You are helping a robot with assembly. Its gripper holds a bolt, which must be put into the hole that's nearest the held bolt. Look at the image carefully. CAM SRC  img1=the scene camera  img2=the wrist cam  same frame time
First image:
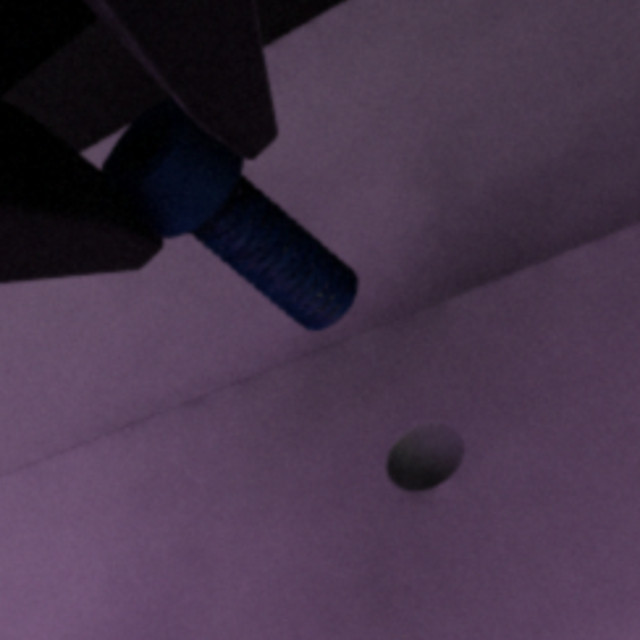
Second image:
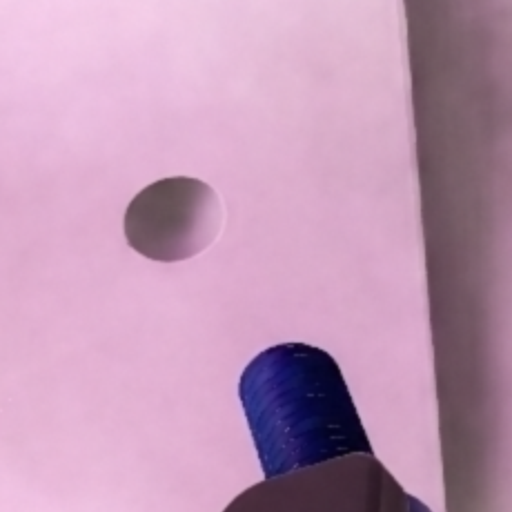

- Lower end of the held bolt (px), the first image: (327, 298)
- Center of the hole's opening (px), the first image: (424, 455)
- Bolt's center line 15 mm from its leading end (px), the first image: (231, 219)
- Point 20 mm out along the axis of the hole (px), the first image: (323, 345)
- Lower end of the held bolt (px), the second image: (289, 381)
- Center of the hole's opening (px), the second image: (175, 221)
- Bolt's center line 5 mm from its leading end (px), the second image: (302, 418)
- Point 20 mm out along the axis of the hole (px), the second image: (225, 366)
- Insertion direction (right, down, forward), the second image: [-0.28, -0.69, 0.67]
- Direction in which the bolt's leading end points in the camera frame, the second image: [-0.23, -0.61, 0.76]
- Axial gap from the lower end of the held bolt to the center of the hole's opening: 0.0218 m
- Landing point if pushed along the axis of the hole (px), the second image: (228, 223)
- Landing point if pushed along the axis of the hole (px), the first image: (435, 418)

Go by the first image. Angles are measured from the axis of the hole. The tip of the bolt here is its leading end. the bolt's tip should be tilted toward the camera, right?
no

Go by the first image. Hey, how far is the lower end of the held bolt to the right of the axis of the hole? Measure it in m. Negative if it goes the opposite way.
+0.0037

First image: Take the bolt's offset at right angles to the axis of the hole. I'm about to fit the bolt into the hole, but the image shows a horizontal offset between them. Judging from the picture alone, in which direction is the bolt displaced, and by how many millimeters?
Right, 3.7 mm.

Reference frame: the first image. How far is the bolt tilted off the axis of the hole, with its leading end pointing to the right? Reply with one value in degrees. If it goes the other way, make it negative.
+7

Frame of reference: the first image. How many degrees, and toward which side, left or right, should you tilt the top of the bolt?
7 degrees, right

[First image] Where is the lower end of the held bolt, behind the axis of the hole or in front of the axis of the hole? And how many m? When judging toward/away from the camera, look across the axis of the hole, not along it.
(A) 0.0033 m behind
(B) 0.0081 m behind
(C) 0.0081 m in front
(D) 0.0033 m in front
A
